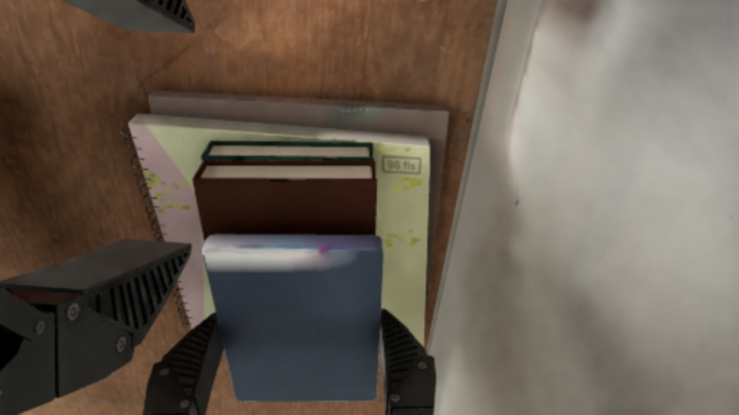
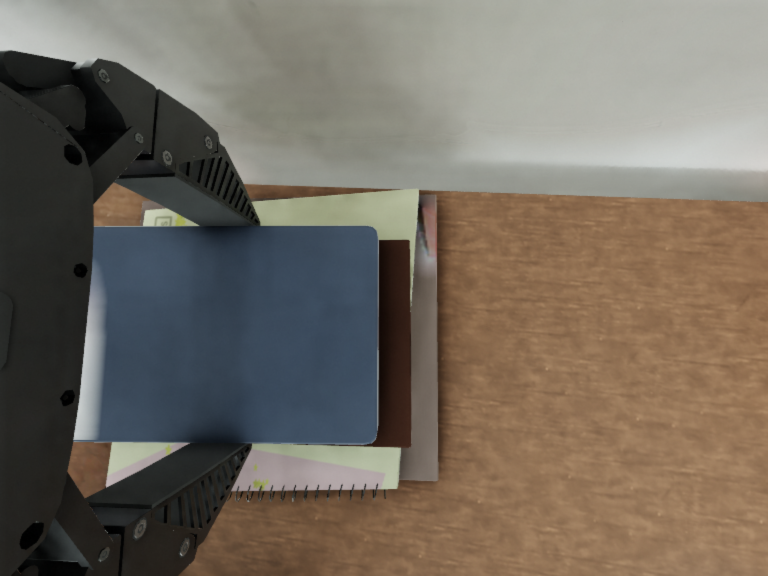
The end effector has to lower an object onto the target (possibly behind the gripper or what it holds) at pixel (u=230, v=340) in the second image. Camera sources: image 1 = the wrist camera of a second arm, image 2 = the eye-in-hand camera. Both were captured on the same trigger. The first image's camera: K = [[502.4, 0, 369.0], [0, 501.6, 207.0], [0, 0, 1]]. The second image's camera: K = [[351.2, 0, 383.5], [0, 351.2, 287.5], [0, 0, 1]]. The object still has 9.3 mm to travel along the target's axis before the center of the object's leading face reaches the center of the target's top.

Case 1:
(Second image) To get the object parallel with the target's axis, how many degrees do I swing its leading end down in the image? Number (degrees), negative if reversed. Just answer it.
1

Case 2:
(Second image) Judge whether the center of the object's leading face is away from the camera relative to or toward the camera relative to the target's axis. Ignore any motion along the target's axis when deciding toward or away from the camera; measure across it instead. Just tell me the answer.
toward

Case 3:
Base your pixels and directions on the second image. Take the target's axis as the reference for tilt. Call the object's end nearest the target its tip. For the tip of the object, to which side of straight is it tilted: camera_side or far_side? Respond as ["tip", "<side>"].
["tip", "far_side"]

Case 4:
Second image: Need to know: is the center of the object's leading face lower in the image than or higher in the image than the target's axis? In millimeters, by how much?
higher, 4.8 mm

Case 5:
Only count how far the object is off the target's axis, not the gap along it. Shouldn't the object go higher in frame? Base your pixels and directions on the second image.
No
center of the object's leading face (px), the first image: (302, 320)
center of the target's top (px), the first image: (295, 303)
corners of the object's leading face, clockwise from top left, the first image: (205, 233), (383, 233), (376, 387), (239, 387)
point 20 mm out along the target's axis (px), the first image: (292, 325)
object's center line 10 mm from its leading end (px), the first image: (300, 331)
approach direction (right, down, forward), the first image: [-0.02, -0.53, 0.85]
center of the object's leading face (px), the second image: (233, 330)
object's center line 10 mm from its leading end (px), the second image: (224, 331)
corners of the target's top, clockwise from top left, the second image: (73, 244), (410, 238), (412, 449), (56, 438)
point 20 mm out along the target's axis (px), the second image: (209, 342)
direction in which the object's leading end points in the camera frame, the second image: [0.02, 0.09, 1.00]
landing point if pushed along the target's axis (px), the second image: (242, 330)
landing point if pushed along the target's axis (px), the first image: (303, 310)
